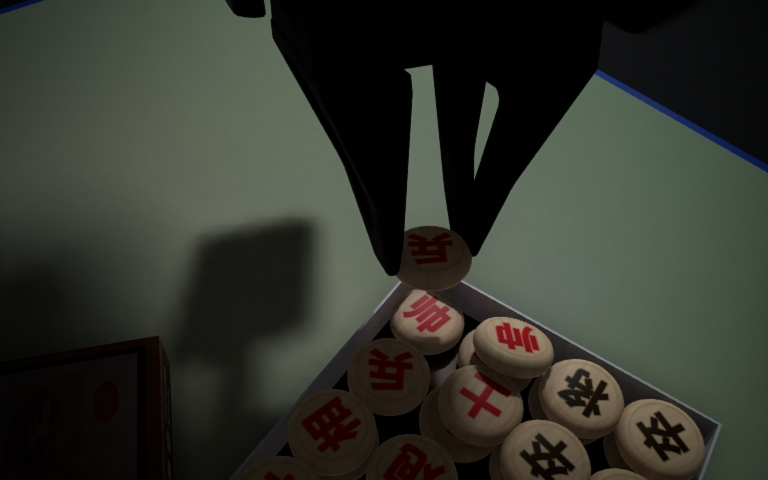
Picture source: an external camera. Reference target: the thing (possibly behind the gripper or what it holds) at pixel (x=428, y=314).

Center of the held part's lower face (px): [429, 266]
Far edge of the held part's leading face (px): [434, 241]
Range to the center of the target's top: 23.5 cm
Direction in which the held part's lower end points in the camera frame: [0.00, 0.76, 0.65]
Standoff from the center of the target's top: 27 mm
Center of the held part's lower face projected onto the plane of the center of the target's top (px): [421, 313]

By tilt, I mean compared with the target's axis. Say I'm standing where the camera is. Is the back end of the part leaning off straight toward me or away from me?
Away

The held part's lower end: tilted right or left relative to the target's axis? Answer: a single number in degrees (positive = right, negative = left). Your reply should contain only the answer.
4.8

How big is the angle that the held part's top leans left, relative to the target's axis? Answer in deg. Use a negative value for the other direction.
4.8
